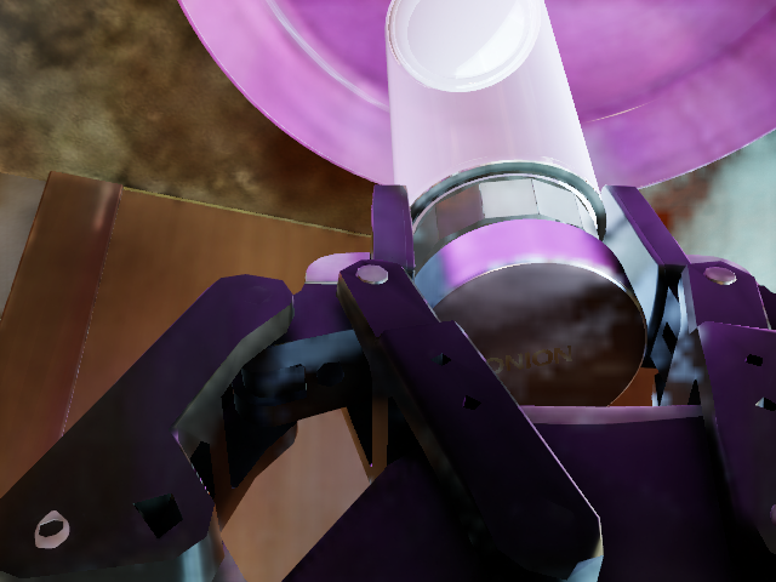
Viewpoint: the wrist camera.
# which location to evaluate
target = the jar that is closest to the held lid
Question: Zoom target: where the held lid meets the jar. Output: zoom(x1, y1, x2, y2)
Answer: zoom(300, 50, 690, 440)
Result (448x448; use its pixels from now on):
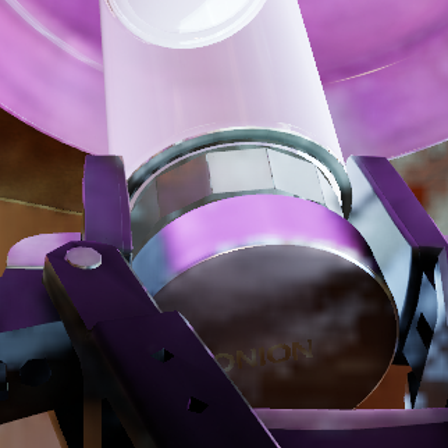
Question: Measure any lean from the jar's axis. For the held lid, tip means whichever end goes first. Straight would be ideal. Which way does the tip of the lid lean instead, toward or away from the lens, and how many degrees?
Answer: Away from the lens, 14°
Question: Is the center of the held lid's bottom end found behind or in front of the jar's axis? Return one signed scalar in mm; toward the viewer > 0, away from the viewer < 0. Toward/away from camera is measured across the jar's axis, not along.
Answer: 0
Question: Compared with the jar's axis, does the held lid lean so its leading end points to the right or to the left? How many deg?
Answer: 3 deg left
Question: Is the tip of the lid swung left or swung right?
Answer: It's swung left.
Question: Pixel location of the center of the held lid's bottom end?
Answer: (247, 303)
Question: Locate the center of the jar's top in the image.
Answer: (239, 262)
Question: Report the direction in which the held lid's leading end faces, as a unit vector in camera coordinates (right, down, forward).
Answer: [-0.03, -0.61, 0.79]
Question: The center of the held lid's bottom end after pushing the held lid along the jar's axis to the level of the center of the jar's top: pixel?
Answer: (240, 261)
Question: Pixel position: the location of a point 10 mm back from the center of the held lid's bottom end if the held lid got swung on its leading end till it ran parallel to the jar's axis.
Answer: (256, 354)
